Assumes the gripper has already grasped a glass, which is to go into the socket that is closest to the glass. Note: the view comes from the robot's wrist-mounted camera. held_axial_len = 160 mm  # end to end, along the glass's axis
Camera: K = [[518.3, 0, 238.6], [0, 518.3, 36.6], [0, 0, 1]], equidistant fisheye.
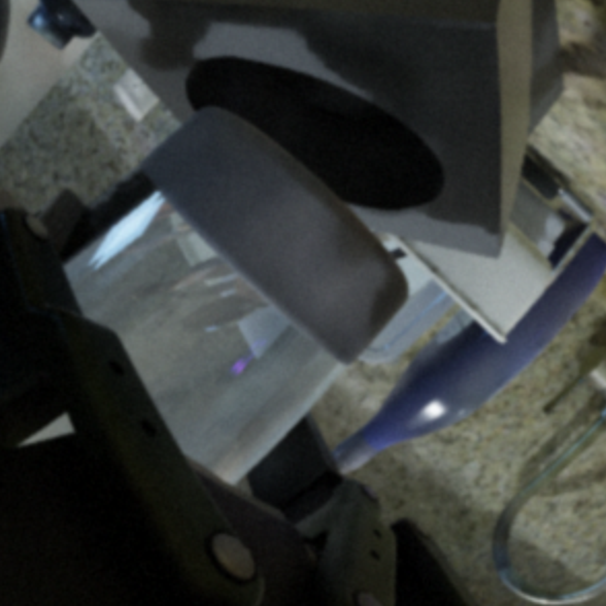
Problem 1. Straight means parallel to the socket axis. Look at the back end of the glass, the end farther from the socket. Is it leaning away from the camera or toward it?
Away
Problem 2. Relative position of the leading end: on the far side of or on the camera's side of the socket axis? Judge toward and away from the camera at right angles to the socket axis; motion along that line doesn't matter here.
camera's side
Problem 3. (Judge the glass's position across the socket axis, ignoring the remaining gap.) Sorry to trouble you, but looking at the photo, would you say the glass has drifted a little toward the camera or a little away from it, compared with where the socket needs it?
toward
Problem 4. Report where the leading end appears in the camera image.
[307, 201]
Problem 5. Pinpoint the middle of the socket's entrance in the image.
[309, 146]
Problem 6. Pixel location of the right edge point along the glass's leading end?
[406, 289]
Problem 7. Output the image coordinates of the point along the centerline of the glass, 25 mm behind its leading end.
[240, 268]
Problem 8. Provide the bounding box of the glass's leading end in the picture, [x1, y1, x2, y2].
[210, 102, 413, 289]
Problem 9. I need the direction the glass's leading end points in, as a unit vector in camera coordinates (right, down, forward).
[0.71, -0.65, 0.27]
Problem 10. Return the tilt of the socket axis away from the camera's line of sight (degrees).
69
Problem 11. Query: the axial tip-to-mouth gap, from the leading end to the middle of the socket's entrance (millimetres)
17
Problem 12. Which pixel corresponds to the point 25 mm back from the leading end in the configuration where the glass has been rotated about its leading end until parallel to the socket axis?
[266, 286]
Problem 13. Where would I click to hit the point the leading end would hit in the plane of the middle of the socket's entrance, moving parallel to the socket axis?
[330, 147]
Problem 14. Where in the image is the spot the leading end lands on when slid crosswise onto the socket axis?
[285, 197]
